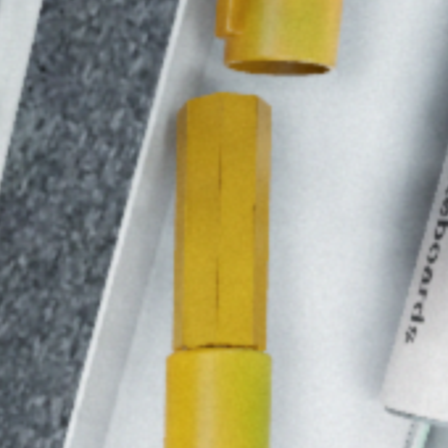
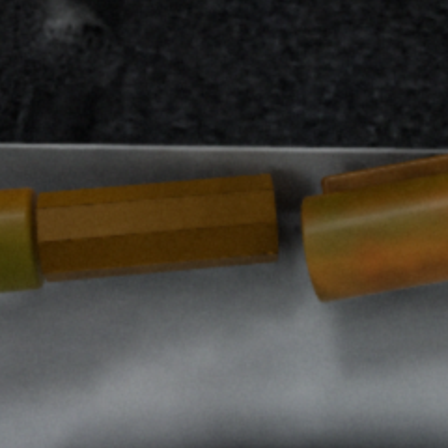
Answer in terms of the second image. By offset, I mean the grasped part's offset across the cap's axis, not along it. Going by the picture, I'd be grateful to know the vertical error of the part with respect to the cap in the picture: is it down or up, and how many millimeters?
Up, 5.9 mm
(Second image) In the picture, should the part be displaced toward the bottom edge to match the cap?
Yes
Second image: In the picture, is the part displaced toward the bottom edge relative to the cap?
No
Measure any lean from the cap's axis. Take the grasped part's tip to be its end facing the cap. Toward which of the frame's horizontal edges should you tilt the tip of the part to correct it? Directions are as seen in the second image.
Toward the top edge
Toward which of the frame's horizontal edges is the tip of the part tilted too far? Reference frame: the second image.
Toward the bottom edge
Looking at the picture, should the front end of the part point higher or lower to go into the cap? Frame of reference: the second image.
higher
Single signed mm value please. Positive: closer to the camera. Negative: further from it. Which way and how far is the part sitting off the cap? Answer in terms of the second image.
-4.1
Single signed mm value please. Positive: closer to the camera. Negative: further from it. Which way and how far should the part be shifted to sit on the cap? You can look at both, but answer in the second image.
4.1
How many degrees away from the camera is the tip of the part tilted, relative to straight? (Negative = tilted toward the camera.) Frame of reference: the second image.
15°
